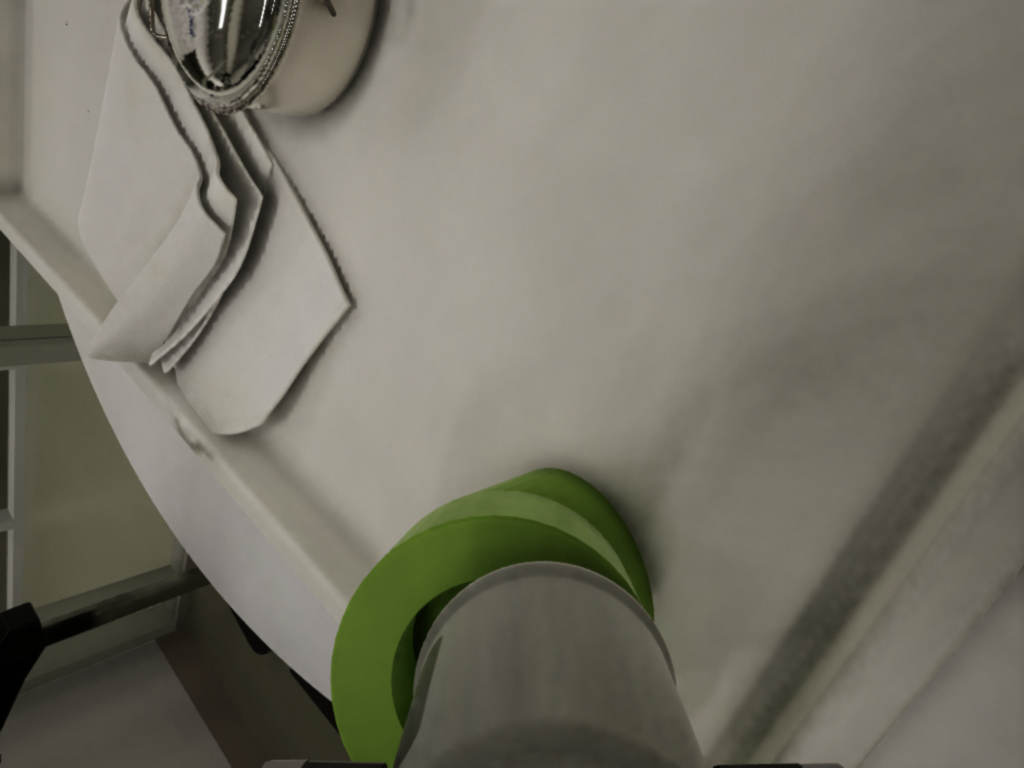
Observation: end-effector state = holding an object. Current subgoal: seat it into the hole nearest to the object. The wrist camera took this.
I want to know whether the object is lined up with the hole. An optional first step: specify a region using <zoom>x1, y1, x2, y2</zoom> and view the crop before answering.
<zoom>270, 308, 730, 768</zoom>
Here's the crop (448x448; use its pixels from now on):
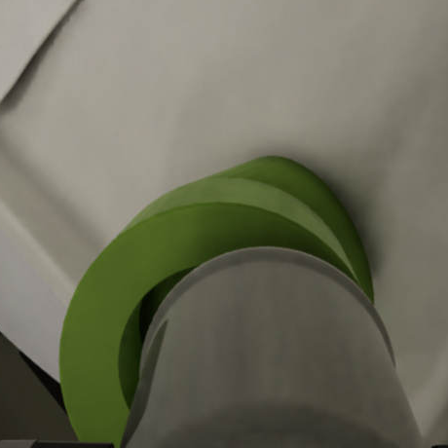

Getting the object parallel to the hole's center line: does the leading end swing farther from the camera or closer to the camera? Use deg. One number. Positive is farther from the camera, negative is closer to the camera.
-1

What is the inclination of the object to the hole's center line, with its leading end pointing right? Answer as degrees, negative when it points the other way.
-1

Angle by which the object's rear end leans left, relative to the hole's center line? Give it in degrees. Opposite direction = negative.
-1

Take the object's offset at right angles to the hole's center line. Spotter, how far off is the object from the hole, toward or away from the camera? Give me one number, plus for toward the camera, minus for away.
+13 mm

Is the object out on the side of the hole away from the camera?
No

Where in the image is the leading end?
(266, 371)

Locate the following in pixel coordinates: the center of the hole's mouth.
(218, 365)

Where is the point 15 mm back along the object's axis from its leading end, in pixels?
(268, 415)

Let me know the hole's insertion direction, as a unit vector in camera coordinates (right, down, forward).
[0.04, 0.01, 1.00]

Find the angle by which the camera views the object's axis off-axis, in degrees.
24

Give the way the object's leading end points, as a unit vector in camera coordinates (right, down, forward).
[0.03, 0.02, 1.00]

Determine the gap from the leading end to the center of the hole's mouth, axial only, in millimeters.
29

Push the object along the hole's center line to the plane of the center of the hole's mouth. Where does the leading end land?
(266, 311)
